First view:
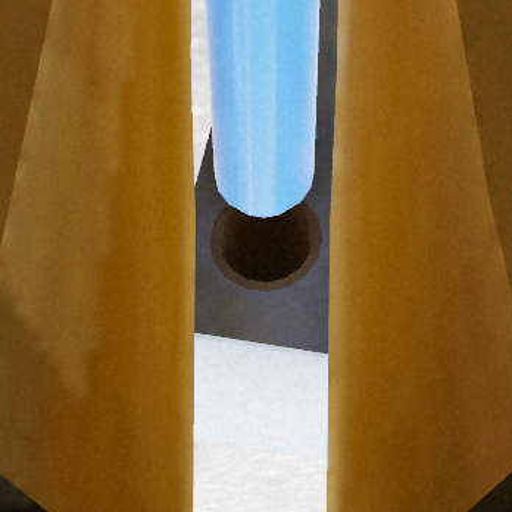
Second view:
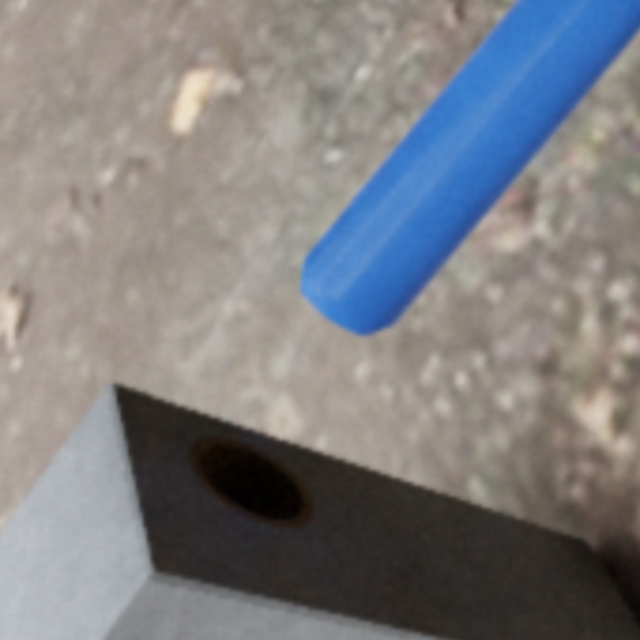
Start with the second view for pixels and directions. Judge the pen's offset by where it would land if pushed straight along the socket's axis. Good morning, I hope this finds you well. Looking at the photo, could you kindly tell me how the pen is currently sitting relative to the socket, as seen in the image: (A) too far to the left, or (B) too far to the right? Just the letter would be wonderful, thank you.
A

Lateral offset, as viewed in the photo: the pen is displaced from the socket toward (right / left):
Left

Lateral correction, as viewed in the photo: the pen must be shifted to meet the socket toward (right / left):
Right

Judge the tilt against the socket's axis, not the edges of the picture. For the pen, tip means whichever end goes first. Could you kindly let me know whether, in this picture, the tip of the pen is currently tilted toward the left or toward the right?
The tip is tilted toward the left.

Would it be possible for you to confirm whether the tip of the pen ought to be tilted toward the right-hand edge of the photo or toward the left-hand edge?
It ought to be tilted toward the right-hand edge.

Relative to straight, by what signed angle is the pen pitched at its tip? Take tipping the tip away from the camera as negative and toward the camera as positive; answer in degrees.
+2.1°

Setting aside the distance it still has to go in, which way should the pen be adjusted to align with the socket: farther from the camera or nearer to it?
Farther
